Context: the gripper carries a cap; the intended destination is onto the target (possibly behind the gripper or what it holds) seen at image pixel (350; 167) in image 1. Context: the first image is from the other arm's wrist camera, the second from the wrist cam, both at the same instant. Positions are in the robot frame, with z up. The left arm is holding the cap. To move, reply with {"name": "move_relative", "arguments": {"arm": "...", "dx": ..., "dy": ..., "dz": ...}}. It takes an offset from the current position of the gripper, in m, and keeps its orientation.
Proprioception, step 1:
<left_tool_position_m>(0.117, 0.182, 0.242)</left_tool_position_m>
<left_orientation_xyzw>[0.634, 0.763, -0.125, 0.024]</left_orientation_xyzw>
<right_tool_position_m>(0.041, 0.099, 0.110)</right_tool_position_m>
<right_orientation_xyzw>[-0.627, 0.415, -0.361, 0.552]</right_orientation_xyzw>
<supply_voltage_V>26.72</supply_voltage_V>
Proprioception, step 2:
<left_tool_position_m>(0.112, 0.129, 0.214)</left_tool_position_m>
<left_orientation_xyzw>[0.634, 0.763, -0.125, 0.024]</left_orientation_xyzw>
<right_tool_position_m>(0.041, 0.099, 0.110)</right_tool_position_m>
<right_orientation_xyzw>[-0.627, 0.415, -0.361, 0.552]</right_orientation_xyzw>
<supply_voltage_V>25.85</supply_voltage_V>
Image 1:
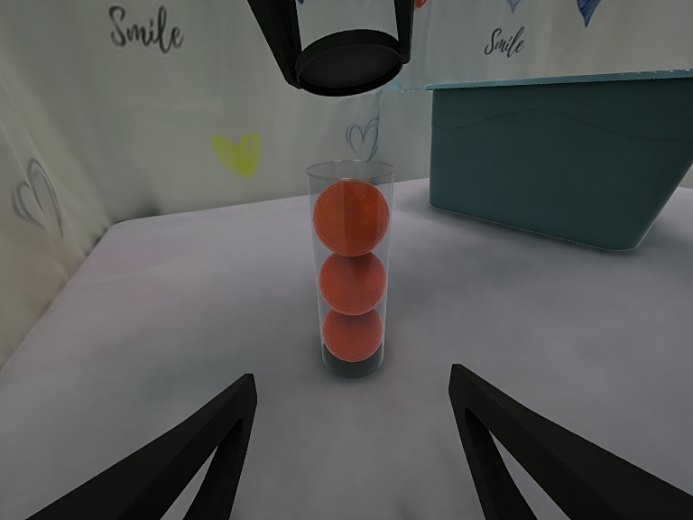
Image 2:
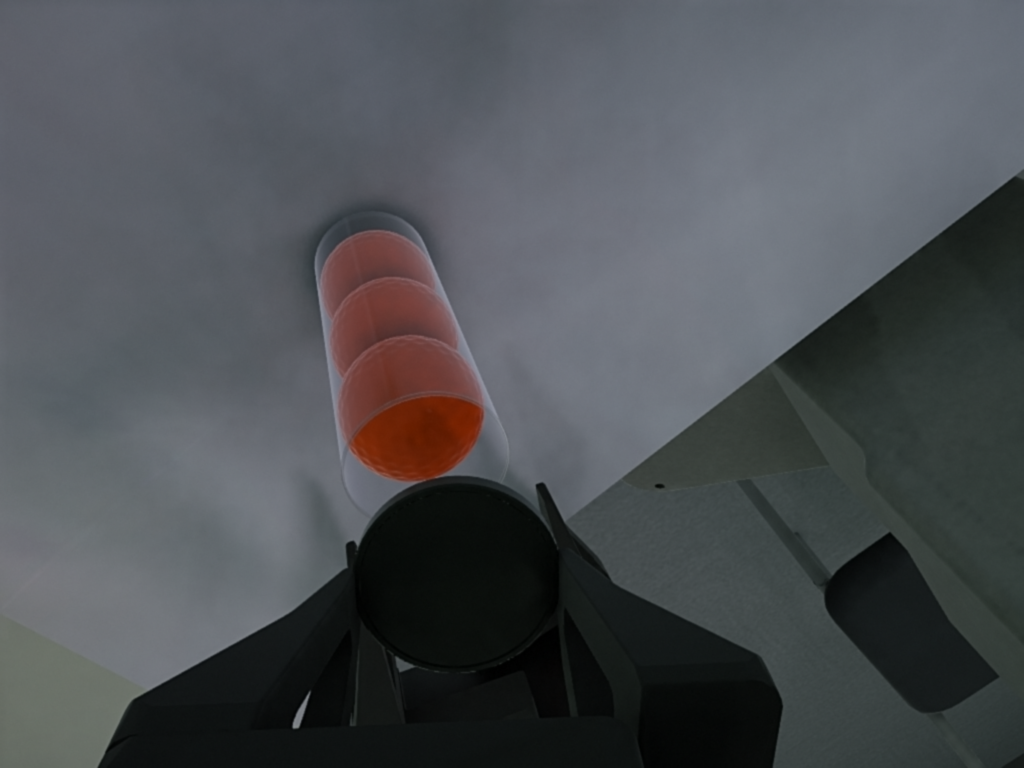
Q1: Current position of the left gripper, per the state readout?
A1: (0.112, 0.129, 0.214)
